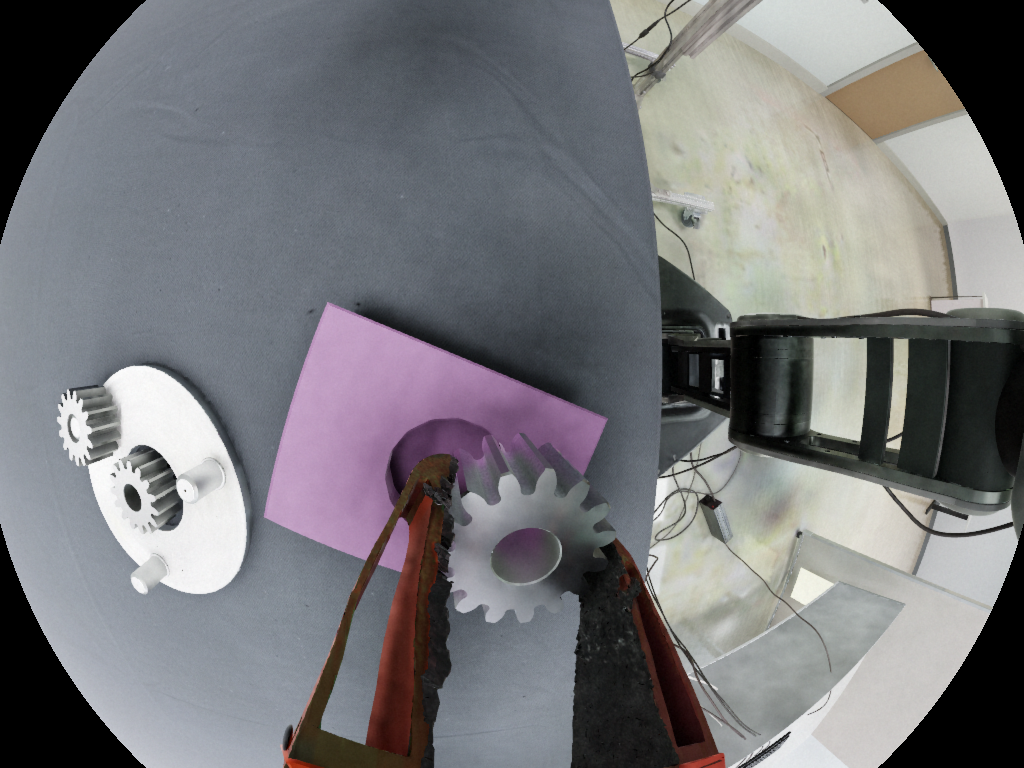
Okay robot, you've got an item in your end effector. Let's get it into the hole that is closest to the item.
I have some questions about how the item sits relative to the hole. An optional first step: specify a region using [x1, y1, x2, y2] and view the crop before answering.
[310, 280, 620, 590]
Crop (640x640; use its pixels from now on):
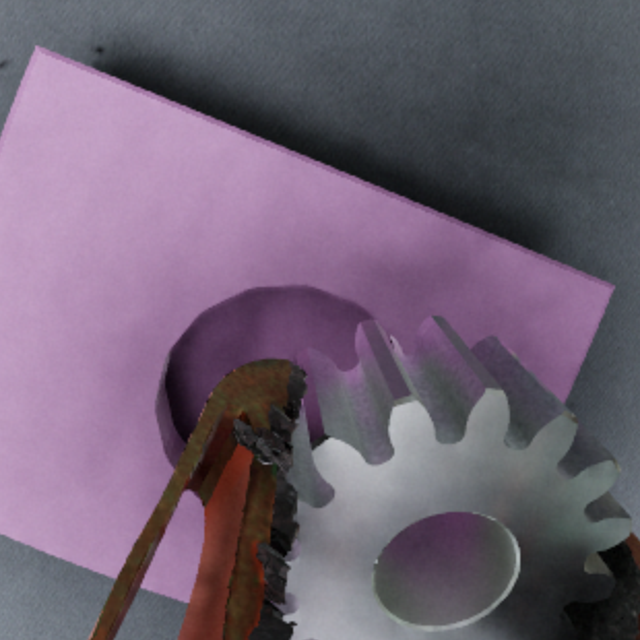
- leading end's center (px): [402, 465]
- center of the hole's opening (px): [287, 414]
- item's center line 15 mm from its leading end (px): [427, 525]
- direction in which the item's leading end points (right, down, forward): [-0.20, -0.16, 0.97]
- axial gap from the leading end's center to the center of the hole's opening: 35.9 mm
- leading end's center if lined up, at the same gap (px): [297, 504]
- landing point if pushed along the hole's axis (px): [365, 384]
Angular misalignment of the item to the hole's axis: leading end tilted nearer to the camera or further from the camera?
nearer
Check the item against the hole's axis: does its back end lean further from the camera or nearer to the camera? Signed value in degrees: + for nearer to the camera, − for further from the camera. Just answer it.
-5
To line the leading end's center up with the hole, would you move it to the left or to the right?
left
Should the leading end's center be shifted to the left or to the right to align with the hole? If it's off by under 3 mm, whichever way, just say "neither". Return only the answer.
left
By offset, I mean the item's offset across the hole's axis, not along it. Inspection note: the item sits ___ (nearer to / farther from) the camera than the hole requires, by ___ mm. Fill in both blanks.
Nearer to, 1.7 mm
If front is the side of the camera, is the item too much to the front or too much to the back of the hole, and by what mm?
Too much to the front, 1.7 mm.
